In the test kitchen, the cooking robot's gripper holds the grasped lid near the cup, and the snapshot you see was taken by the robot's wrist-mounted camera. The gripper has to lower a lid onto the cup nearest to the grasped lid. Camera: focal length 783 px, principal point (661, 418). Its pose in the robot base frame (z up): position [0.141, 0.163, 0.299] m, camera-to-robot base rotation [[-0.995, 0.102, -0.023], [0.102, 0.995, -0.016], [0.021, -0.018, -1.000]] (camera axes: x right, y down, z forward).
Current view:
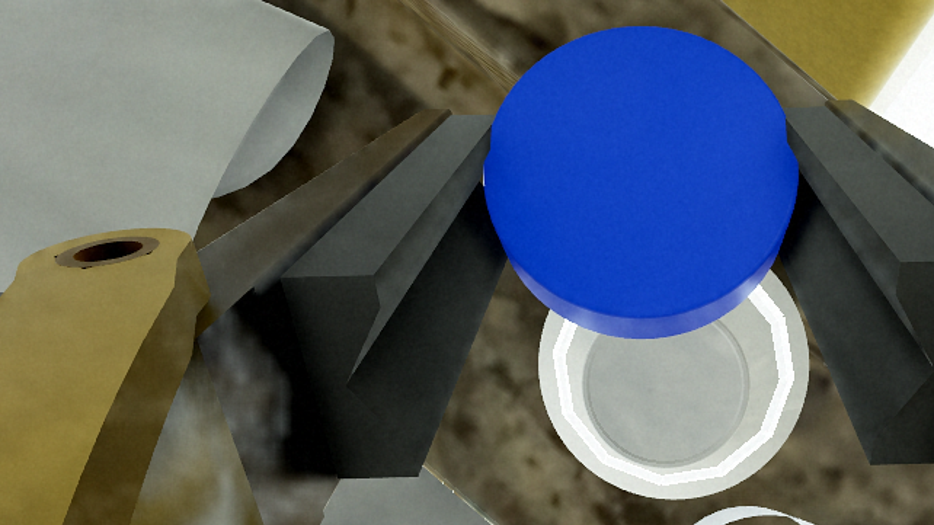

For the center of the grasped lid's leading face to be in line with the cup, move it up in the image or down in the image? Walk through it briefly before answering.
Leading end at (642, 198), cup at (673, 364)
Gap along the axis ≈ 6.5 mm
Pushed straight on, it lands at (642, 209)
Its miss has a component of 154.8 px up in the image
Scale that way ≈ 6.08 px/mm
Offset = 154.8 / 6.08 = 25.5 mm
Answer: Down

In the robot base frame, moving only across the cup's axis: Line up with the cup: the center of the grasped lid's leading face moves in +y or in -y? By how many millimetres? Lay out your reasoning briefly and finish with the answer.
Move right ≈ 5.2 mm, along [-0.99, 0.10, 0.00]
Move down in the image ≈ 25.5 mm, along [0.10, 0.99, 0.00]
y: 5.2 × 0.1 + 25.5 × 0.99 = 25.8 mm
Answer: 25.8 mm +y

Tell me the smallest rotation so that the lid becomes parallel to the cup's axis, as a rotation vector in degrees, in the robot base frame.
[-9, 0, 0]

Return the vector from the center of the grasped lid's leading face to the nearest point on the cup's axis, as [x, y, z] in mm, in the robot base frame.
[-2.6, 25.9, 0.0]

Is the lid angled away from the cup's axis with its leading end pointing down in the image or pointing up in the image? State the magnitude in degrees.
9 degrees down

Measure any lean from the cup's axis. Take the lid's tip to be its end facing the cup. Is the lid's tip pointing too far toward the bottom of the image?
Yes

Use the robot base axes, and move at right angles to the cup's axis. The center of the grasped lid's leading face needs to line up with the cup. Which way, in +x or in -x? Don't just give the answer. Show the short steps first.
Move right ≈ 5.2 mm, along [-0.99, 0.10, 0.00]
Move down in the image ≈ 25.5 mm, along [0.10, 0.99, 0.00]
x: 5.2 × -0.99 + 25.5 × 0.1 = -2.6 mm
Answer: -x

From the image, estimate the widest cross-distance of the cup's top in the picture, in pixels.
242

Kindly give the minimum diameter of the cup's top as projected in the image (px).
236

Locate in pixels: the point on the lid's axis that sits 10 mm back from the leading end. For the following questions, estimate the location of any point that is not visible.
(640, 166)

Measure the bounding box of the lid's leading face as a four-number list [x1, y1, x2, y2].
[495, 66, 788, 339]

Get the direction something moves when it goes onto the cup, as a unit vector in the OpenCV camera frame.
[-0.02, 0.02, 1.00]

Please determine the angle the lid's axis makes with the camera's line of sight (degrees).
26

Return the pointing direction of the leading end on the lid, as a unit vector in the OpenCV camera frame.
[-0.01, 0.18, 0.98]

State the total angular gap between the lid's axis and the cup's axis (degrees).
9
